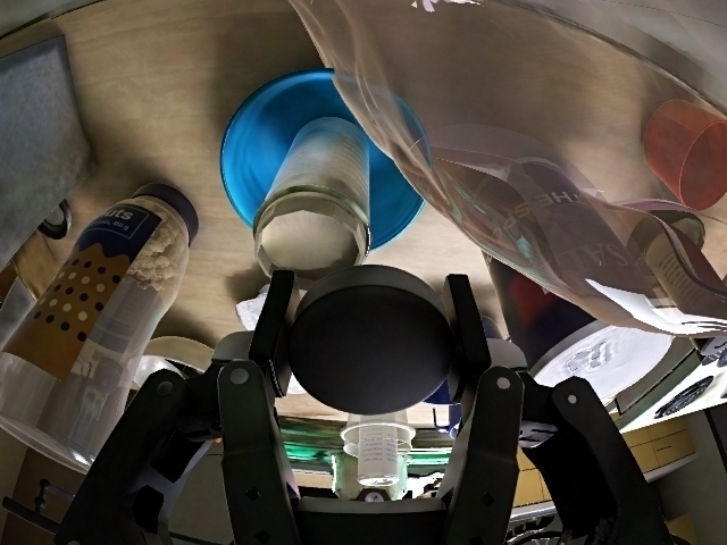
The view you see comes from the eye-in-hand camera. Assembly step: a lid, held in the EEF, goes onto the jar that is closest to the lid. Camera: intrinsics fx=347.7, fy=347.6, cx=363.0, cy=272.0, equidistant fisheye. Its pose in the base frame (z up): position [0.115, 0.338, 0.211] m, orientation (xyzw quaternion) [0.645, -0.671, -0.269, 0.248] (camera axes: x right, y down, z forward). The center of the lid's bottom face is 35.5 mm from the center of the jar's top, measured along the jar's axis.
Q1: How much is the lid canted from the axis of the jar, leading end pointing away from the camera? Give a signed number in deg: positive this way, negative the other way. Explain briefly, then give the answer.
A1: If it were straight, the lid would be seen about 53° from end-on
It's seen about 36° from end-on
Its rear end leans 53 - 36 = 17° nearer to the camera, so its leading end points further from the camera
So: +17
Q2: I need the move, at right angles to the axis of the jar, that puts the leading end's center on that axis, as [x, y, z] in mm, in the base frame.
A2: [4.7, 24.2, 0.0]
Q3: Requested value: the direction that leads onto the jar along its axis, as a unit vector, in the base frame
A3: [0.00, 0.00, -1.00]
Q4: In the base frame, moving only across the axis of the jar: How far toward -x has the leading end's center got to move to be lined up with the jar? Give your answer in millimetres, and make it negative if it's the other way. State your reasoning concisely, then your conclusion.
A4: Move to the right ≈ -24.6 mm, along [-0.17, -0.99, 0.00]
Move further from the camera ≈ -0.6 mm, along [-0.99, 0.17, 0.00]
x: -24.6 × -0.17 + -0.6 × -0.99 = 4.8 mm
So: -4.8
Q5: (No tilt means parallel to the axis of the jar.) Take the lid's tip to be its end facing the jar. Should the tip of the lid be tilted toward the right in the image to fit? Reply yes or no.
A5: no
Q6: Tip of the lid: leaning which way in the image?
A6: Right
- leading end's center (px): [370, 335]
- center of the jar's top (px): [307, 254]
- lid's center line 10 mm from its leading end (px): [370, 355]
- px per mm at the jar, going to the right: 2.6
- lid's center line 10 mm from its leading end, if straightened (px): [370, 362]
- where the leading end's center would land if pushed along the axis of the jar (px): [370, 262]
